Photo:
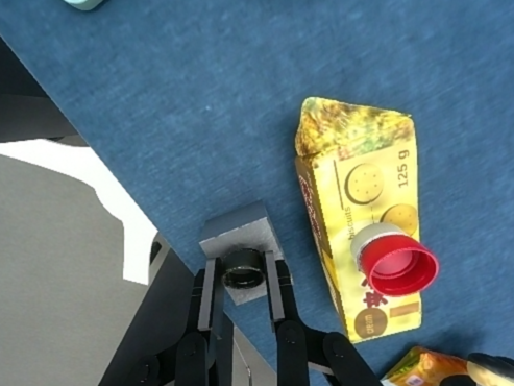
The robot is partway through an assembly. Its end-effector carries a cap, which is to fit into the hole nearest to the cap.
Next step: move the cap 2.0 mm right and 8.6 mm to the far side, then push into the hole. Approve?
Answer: Not yet. Tilt the cap's rear end 19° to the near side, pivoting on its leading end. Then make that move, and guide it straight in.

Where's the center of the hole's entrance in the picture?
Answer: [246, 265]

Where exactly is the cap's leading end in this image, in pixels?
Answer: [242, 261]

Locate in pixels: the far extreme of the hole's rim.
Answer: [246, 281]

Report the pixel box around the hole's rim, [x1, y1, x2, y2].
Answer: [225, 248, 266, 281]

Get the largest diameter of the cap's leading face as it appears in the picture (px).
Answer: 42 px

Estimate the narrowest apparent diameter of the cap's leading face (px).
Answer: 23 px

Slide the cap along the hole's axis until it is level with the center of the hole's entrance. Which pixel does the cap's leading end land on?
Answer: [242, 255]

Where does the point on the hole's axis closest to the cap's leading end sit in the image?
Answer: [246, 271]

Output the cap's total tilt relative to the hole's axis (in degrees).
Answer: 19°
